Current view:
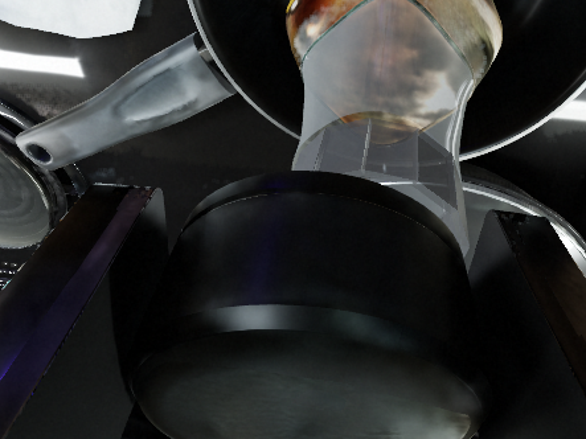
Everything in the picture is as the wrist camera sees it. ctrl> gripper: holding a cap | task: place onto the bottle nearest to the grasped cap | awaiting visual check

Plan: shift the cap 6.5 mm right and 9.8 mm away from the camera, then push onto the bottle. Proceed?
No. Swing the cap's back end 6.3 degrees left, pivoting on its leading end. Then make that move, and slide it straight on.
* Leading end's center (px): [324, 266]
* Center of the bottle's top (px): [369, 242]
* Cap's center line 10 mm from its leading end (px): [318, 334]
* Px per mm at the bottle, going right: 5.6
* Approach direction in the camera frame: [0.14, -0.58, 0.80]
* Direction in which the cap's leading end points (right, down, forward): [0.03, -0.58, 0.81]
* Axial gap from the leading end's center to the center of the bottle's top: 13.8 mm
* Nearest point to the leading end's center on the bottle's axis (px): [361, 312]
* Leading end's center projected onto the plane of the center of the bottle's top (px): [338, 198]
